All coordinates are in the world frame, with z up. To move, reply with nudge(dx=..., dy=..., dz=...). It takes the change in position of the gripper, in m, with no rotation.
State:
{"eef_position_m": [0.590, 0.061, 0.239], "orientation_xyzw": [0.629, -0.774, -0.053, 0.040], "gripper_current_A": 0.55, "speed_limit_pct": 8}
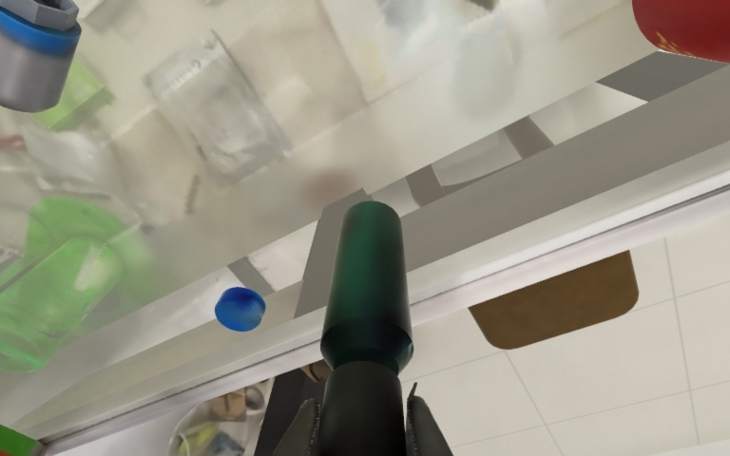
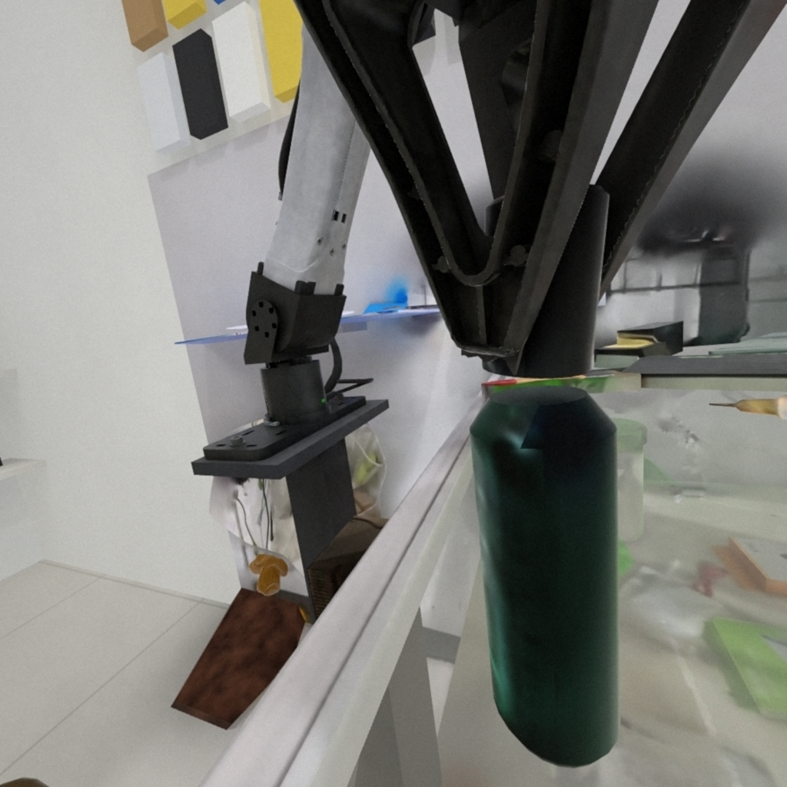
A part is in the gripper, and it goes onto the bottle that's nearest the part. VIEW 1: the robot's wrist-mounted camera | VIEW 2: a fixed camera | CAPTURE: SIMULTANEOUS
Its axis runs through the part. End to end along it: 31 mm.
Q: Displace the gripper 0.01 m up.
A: nudge(dx=0.000, dy=0.000, dz=0.010)

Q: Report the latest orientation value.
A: [0.629, -0.774, -0.053, 0.040]
